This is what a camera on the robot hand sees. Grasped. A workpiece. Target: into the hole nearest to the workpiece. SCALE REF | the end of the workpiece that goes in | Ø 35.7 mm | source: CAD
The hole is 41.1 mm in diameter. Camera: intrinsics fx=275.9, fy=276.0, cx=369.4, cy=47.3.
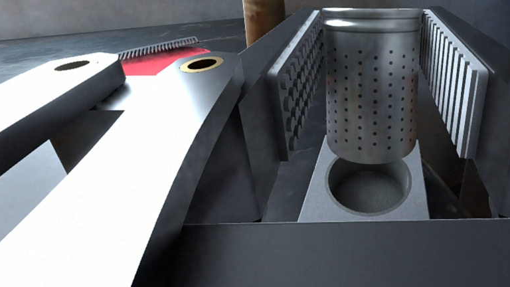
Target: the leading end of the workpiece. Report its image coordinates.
(371, 142)
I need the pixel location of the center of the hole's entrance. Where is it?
(368, 176)
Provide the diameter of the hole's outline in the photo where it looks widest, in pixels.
80
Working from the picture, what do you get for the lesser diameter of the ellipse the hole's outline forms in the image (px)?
65
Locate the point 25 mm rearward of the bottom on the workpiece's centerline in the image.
(372, 82)
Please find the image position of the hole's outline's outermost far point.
(368, 147)
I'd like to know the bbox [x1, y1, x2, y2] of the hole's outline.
[328, 148, 408, 212]
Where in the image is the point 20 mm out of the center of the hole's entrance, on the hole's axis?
(368, 145)
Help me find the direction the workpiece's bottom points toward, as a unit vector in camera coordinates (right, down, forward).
[-0.01, 0.99, 0.14]
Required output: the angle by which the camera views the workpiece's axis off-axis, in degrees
63
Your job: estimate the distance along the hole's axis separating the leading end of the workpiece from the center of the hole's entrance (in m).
0.037
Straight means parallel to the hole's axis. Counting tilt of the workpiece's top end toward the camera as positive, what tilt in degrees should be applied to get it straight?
14°
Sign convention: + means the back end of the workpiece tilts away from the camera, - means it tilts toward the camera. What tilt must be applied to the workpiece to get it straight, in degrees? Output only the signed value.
-14
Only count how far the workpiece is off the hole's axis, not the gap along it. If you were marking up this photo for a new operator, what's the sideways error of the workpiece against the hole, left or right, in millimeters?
Right, 1 mm
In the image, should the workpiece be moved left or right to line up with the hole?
Left
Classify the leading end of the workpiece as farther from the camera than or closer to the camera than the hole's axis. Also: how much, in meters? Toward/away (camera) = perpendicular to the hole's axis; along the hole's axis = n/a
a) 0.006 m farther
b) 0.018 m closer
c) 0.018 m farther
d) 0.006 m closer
b
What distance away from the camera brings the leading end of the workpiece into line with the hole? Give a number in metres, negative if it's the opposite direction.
0.018
